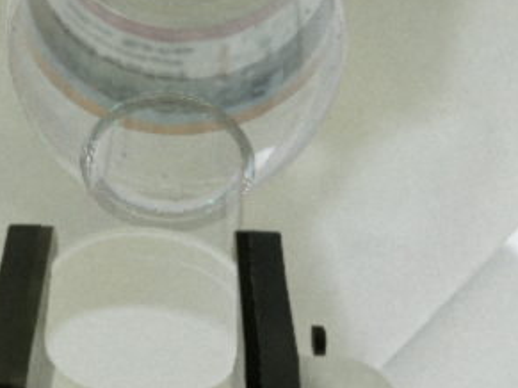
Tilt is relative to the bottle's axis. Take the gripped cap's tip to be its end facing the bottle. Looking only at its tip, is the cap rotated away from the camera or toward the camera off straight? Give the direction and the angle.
Toward the camera, 9.8°
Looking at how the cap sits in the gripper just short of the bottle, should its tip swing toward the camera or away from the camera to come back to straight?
Its tip should swing 9.8° away from the camera.
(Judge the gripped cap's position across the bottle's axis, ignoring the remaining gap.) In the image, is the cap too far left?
Yes
